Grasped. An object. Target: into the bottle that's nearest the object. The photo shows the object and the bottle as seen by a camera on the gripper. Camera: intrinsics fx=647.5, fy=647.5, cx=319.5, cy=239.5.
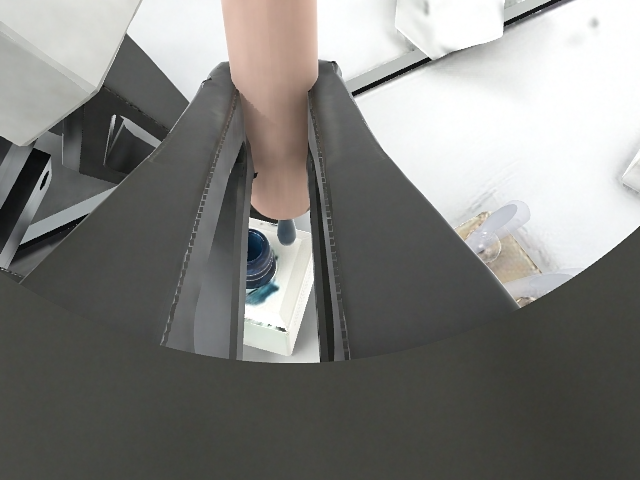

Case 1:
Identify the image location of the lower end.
(287, 240)
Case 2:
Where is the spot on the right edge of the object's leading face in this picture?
(296, 238)
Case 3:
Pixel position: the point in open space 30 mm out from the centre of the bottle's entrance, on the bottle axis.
(234, 190)
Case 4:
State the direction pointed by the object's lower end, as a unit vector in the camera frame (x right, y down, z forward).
[-0.01, 0.44, 0.90]
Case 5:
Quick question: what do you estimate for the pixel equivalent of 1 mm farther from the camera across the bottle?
3.6
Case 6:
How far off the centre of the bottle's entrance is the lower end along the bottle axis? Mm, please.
4.1 mm
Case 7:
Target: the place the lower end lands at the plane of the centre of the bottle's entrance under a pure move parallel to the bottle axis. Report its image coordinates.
(287, 246)
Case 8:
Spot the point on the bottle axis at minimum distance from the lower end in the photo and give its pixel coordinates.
(245, 240)
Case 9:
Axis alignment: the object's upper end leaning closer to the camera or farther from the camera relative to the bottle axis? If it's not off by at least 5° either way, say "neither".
neither
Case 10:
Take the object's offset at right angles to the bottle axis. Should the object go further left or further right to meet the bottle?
left
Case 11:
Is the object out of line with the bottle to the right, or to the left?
right
